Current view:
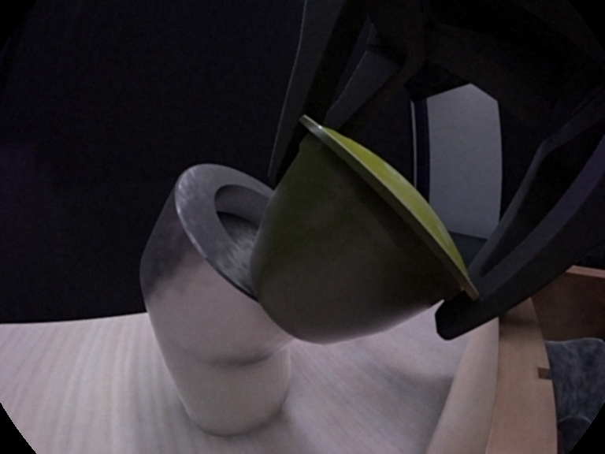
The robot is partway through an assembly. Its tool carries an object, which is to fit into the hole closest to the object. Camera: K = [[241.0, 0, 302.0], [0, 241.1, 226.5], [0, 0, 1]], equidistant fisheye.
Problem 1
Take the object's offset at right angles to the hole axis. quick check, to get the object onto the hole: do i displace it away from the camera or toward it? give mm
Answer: away from the camera, 22 mm
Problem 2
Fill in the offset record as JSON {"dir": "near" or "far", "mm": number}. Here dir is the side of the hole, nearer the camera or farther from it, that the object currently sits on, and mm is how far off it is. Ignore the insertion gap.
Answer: {"dir": "near", "mm": 22}
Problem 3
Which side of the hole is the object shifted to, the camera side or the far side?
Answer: The camera side, 22 mm.
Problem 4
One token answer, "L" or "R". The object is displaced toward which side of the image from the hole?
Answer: R
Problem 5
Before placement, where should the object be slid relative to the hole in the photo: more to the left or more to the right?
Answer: It should be slid more to the left.
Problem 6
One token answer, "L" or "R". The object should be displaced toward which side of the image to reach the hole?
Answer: L
